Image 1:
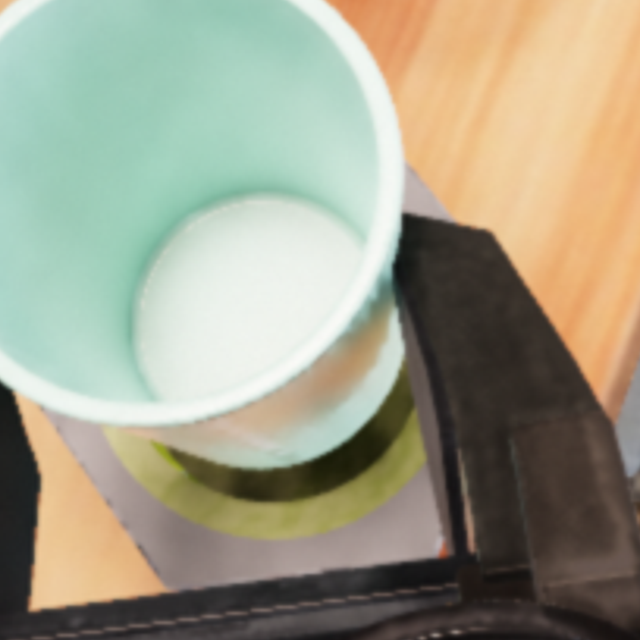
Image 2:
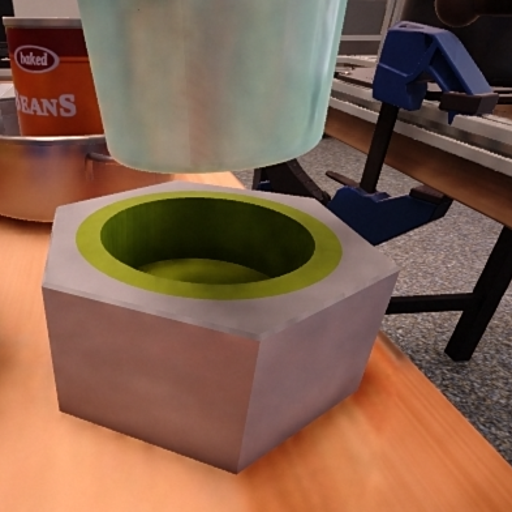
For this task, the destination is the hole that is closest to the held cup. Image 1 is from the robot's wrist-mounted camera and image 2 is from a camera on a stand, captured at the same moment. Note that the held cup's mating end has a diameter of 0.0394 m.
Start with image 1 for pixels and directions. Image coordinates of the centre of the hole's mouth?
(270, 345)

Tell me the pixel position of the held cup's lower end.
(262, 323)

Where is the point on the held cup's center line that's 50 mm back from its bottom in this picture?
(184, 219)

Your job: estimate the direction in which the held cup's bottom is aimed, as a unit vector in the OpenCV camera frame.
[0.23, 0.34, 0.91]

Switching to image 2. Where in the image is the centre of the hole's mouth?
(205, 232)

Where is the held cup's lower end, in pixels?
(211, 148)

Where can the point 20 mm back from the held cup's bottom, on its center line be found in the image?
(209, 16)

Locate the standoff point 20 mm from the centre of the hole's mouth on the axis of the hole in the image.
(214, 124)

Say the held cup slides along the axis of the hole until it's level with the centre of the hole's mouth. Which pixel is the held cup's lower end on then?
(205, 230)

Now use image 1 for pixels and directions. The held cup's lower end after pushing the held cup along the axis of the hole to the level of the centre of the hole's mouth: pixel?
(272, 340)

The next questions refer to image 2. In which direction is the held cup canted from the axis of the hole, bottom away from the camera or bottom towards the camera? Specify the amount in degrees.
Towards, 1°

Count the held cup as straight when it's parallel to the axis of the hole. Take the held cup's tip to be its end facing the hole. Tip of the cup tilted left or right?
Right

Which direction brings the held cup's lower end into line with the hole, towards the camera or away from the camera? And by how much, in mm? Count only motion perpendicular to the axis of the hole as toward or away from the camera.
Towards, 0.8 mm

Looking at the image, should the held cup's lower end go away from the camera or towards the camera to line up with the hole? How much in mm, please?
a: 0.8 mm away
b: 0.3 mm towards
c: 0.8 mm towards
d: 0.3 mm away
c

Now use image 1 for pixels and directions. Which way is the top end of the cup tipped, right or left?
It's tipped left.
